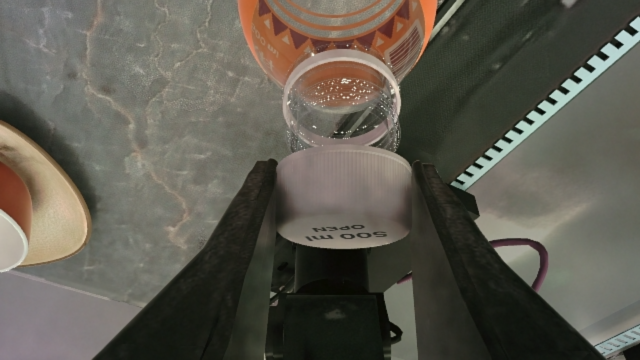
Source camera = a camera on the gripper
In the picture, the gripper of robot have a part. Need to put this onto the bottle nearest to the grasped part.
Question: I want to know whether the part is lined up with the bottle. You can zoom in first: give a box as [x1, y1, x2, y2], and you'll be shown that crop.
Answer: [210, 20, 440, 250]
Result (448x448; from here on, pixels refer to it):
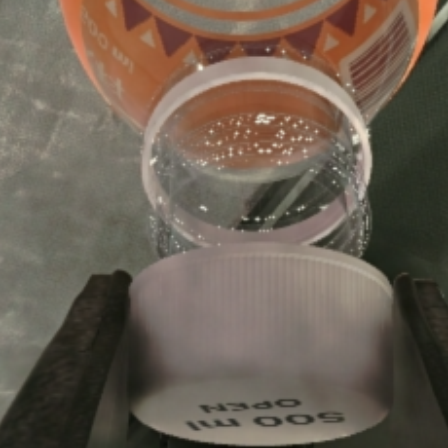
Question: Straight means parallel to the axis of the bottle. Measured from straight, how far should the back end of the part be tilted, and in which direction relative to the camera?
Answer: 22°, toward the camera
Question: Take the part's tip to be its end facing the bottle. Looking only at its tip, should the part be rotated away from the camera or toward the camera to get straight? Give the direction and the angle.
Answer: Away from the camera, 22°
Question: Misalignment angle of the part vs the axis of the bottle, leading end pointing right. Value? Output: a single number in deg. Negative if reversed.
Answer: 2
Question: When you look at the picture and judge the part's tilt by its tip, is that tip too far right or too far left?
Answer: The tip is too far right.
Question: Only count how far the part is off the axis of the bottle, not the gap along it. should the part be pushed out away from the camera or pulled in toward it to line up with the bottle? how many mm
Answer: pulled in toward the camera, 1.6 mm
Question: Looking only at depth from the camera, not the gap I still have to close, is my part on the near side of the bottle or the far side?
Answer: It's on the far side.
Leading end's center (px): [259, 298]
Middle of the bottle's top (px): [256, 240]
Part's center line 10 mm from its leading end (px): [259, 380]
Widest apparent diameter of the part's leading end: 264 px
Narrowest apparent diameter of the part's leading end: 101 px
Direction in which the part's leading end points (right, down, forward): [0.01, -0.93, 0.37]
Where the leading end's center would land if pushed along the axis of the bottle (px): [257, 250]
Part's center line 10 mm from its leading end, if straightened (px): [262, 363]
